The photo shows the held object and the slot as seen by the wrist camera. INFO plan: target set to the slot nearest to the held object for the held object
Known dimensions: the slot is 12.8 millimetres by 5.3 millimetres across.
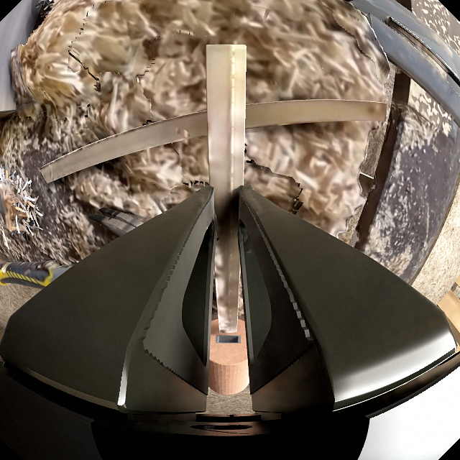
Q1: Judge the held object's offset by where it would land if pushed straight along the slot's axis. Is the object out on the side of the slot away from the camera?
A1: Yes

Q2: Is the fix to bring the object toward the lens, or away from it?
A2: Toward the lens, 1.7 mm.

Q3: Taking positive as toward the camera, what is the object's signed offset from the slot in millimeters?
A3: -1.7 mm
